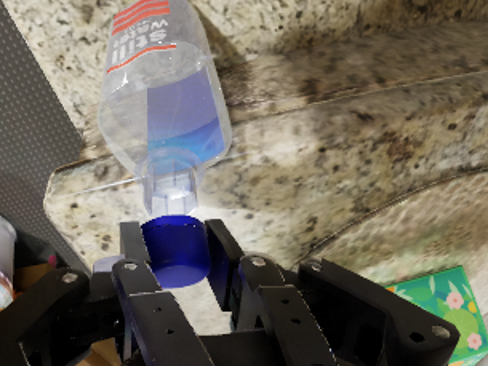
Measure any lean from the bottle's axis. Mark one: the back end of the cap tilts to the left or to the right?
right
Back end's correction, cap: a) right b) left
b
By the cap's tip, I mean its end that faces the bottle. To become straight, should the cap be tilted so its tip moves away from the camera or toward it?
It should be tilted so its tip moves away from the camera.
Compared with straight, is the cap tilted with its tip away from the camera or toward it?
It's tilted with its tip toward the camera.
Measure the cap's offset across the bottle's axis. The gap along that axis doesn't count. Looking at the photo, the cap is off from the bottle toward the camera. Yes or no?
No
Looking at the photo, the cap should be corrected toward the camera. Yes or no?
Yes
